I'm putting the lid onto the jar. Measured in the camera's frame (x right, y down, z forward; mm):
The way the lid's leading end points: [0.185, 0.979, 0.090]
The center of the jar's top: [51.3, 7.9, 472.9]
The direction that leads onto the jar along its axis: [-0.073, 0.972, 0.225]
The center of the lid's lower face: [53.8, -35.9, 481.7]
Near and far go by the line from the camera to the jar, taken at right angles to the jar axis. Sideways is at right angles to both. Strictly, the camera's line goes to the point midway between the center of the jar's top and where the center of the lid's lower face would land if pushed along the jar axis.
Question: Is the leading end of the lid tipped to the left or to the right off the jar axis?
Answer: right
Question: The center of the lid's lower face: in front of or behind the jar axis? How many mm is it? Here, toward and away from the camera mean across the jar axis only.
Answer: behind, 18.2 mm
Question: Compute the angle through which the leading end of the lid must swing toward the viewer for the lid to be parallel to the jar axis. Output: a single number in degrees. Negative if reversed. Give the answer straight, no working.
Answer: -6
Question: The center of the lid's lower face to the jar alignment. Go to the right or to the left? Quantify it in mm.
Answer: right, 2.8 mm
